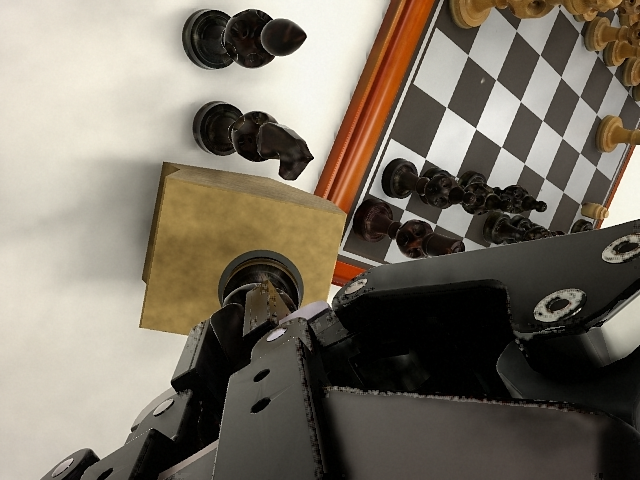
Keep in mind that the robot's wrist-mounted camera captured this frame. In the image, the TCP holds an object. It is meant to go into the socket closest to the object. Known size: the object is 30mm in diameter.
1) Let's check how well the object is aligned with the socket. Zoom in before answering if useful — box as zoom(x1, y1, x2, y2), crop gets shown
zoom(130, 150, 400, 420)
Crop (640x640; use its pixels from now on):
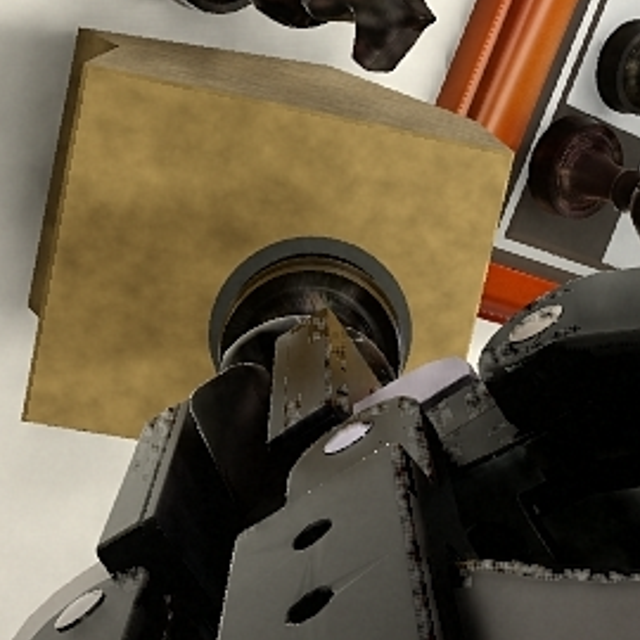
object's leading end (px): [312, 346]
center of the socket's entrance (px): [311, 335]
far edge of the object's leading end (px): [317, 435]
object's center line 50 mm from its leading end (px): [297, 432]
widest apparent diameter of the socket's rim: 170 px
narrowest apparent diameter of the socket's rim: 161 px
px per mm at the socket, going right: 5.4
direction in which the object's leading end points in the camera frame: [-0.07, -0.11, 0.99]
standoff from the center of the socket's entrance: 28.2 mm
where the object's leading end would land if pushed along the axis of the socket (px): [310, 302]
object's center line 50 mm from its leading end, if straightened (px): [318, 460]

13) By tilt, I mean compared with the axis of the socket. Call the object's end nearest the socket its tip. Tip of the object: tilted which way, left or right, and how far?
2.9° to the right

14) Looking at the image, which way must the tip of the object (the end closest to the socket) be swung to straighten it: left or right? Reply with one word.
left

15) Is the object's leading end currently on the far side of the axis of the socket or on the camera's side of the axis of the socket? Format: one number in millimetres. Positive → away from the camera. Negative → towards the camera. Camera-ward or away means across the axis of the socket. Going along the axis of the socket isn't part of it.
-6.2

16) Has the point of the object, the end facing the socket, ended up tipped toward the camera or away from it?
Away from it

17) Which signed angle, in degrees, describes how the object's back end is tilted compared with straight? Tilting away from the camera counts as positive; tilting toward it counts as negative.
-4.4°
